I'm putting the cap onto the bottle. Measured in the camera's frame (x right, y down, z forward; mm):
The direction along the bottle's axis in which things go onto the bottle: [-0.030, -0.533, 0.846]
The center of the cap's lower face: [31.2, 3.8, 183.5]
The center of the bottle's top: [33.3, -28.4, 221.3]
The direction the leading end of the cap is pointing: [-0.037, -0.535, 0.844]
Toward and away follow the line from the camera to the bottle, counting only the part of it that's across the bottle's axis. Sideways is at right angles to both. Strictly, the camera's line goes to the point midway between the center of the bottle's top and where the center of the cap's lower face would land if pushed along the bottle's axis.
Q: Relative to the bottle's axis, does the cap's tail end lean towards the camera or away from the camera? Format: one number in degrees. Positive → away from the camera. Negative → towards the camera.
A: 0.3
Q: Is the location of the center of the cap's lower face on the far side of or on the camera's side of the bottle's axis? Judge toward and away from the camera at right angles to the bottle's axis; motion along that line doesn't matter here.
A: far side
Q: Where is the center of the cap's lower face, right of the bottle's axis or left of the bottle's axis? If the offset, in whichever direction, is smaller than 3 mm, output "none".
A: left
